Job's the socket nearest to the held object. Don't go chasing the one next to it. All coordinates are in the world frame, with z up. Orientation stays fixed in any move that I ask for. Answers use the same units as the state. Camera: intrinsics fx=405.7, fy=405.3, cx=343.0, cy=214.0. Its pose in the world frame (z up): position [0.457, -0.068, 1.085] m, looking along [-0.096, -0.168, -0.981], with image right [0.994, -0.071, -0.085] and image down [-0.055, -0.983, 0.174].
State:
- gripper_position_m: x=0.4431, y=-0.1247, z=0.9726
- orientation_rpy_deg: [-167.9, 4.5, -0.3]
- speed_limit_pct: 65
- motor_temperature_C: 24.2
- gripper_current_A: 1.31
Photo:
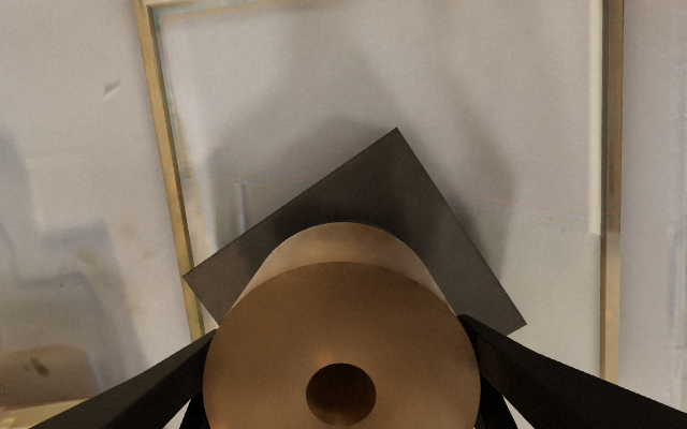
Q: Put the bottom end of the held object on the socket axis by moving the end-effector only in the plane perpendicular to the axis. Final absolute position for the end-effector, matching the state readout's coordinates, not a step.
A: x=0.4421, y=-0.1284, z=0.9726
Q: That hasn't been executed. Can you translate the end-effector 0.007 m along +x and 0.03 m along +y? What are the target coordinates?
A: x=0.4501, y=-0.0947, z=0.9726
